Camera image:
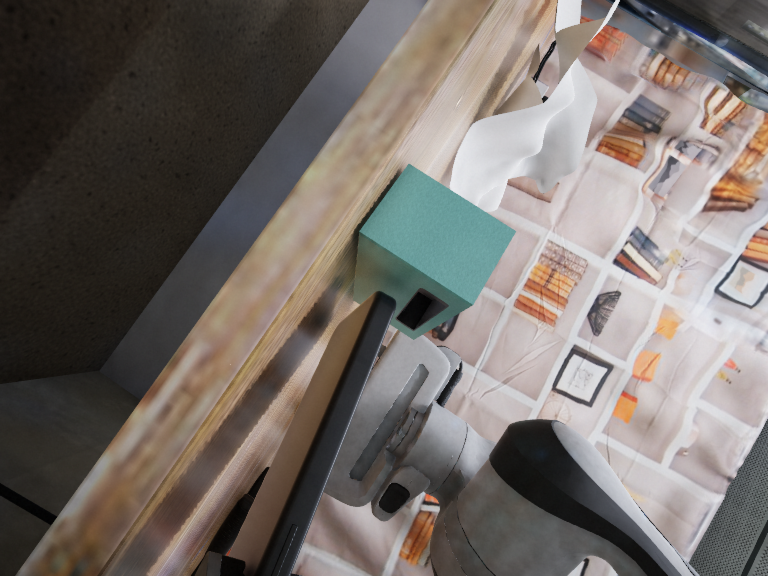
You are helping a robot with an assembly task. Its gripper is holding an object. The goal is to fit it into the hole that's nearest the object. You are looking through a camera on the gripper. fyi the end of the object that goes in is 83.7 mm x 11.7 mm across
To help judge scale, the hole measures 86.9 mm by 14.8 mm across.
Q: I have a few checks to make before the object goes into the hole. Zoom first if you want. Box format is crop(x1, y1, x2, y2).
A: crop(100, 116, 560, 576)
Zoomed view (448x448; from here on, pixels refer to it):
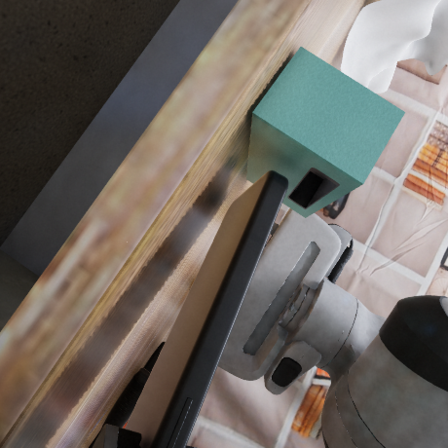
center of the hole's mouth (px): (308, 192)
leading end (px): (257, 190)
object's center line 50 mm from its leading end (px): (223, 267)
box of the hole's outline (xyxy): [288, 168, 337, 208]
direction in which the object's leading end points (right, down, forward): [0.35, -0.82, 0.46]
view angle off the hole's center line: 75.8°
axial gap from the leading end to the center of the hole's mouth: 15 mm
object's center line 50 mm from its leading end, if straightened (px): (209, 261)
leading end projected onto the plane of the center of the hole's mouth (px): (271, 169)
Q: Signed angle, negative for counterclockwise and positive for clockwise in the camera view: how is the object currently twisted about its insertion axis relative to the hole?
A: 11.9°
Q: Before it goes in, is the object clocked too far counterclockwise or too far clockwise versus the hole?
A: clockwise
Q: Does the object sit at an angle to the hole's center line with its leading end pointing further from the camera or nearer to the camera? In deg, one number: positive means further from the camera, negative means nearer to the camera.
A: 12.1
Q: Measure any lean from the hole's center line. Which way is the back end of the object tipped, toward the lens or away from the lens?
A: Toward the lens
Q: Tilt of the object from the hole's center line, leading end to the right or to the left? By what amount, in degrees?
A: left, 10.2°
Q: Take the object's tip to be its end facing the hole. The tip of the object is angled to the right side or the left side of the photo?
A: It is angled to the left side.
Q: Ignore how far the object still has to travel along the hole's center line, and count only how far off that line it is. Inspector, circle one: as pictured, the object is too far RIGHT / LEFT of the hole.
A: Left
